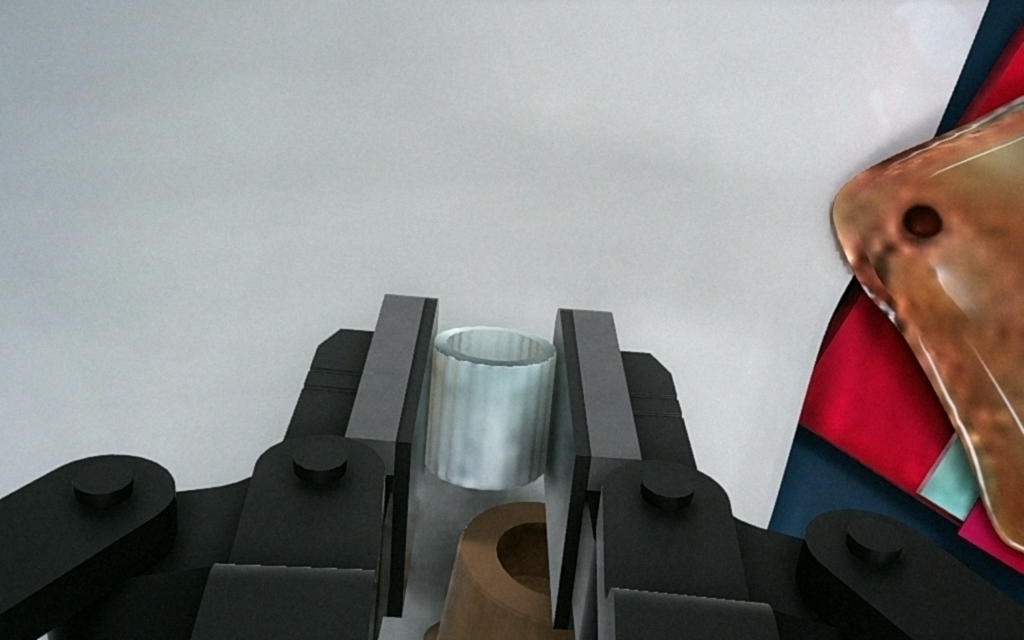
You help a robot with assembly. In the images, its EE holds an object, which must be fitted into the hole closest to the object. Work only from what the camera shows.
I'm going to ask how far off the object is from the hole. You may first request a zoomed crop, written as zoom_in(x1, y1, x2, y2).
zoom_in(210, 110, 740, 640)
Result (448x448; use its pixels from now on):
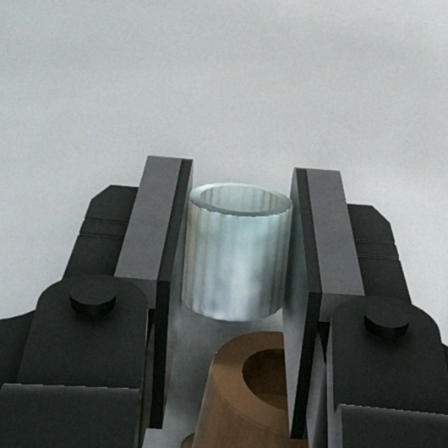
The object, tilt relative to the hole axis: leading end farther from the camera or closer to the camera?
Closer
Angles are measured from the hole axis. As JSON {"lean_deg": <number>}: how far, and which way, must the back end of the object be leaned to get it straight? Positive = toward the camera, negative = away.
{"lean_deg": 9}
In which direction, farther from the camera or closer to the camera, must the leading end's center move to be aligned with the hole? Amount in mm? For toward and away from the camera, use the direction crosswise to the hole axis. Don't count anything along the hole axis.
Farther, 7 mm
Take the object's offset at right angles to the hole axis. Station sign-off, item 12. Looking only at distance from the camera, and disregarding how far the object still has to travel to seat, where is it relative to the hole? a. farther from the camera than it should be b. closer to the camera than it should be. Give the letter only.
b
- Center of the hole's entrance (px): [290, 379]
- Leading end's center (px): [231, 301]
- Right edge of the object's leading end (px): [283, 308]
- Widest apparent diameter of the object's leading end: 104 px
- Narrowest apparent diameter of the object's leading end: 42 px
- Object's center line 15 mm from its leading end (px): [240, 208]
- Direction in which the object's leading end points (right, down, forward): [-0.09, 0.95, 0.29]
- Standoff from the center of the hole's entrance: 16 mm
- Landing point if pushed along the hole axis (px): [211, 385]
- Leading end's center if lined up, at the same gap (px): [313, 297]
